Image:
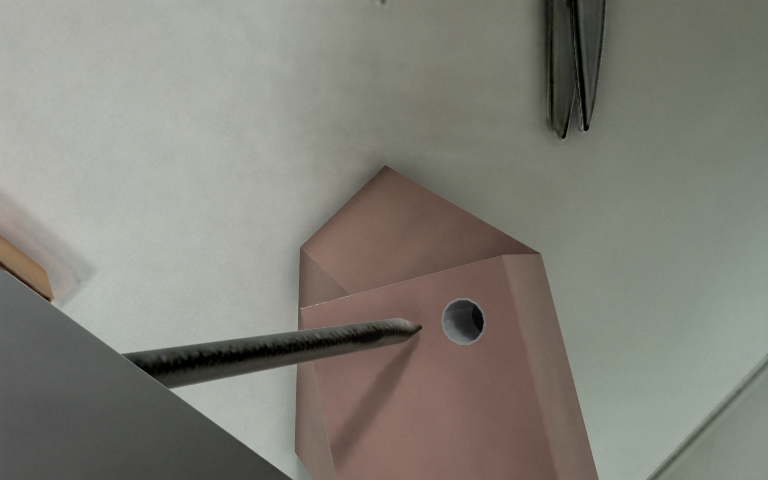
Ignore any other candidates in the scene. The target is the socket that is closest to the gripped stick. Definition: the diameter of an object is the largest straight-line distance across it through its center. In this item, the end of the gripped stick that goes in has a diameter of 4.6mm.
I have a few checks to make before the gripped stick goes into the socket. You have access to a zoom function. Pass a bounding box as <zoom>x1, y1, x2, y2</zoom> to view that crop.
<zoom>330, 240, 520, 430</zoom>
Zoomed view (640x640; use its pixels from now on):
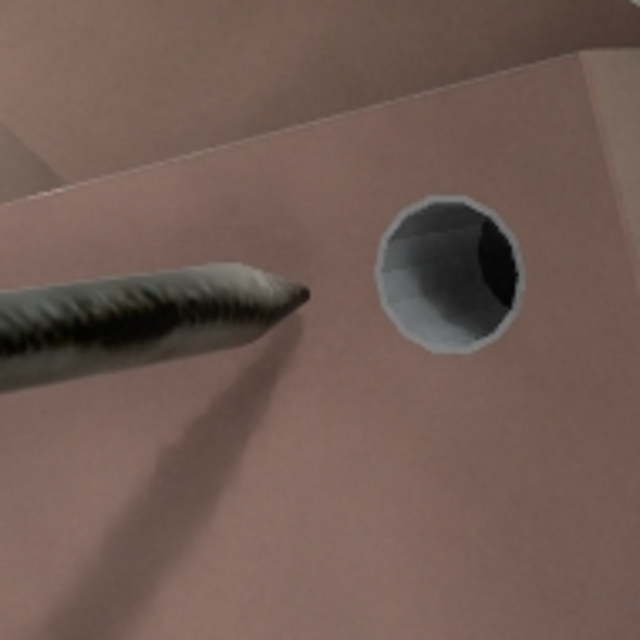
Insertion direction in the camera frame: [0.48, 0.01, 0.88]
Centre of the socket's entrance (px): (448, 274)
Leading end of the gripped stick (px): (302, 293)

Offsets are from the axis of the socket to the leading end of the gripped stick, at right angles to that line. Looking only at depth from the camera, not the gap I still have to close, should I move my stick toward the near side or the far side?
Toward the near side.

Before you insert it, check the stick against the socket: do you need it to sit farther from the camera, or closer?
Closer

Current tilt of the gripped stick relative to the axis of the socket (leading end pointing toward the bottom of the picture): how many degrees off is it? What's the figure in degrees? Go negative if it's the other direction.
1
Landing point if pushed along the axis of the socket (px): (318, 290)
